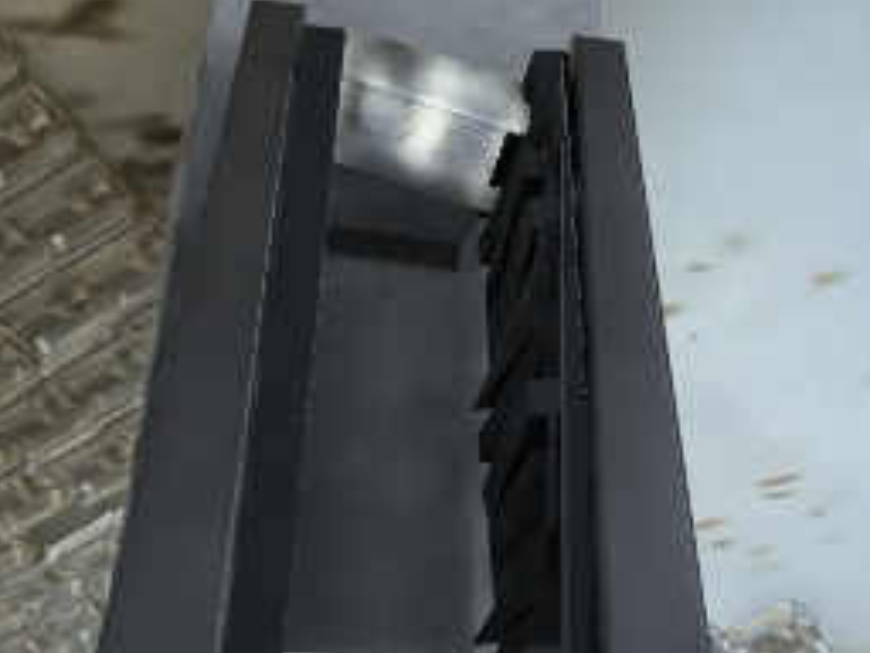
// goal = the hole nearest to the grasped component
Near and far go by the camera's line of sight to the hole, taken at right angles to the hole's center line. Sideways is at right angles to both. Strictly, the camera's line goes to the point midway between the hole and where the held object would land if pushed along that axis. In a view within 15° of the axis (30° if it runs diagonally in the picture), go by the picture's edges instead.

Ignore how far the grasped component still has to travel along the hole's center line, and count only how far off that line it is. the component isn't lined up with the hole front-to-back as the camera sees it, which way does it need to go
forward, toward the camera
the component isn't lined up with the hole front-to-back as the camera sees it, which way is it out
back, away from the camera
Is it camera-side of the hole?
No.
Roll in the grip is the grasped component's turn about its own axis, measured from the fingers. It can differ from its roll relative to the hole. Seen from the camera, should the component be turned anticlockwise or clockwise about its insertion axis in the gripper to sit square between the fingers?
Anticlockwise
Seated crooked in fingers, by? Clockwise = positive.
+14.9°
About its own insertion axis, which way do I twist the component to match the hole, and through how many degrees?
Counterclockwise, through 15.0 degrees.
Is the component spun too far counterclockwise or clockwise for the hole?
Clockwise
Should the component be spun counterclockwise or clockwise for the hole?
Counterclockwise
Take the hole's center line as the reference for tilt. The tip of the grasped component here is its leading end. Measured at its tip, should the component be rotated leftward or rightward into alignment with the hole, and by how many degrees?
Leftward, 7.3°
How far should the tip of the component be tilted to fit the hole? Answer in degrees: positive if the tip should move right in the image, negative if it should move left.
-7.3°
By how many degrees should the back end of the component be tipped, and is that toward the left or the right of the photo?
7.3°, toward the right.
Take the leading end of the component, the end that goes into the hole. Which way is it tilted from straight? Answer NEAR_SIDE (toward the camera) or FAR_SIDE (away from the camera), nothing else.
NEAR_SIDE
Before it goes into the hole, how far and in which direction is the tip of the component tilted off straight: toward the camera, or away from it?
3.4° toward the camera
